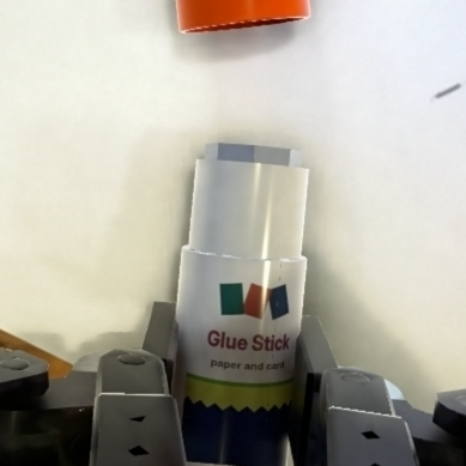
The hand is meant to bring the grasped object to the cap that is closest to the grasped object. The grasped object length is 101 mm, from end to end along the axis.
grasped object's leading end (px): [253, 147]
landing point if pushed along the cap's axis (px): [242, 25]

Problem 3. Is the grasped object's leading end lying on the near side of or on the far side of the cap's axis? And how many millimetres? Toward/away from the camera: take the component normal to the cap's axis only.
Unclear from this view: somewhere between 12 mm to the near side and 10 mm to the far side. I'd look again from closer, or from another side.
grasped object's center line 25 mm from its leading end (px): [243, 261]
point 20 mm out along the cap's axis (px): [253, 119]
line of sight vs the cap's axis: 87°

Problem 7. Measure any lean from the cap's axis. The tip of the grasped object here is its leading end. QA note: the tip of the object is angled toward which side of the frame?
Right
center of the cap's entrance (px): [244, 25]

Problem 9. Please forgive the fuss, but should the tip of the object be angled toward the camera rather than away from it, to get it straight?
Yes
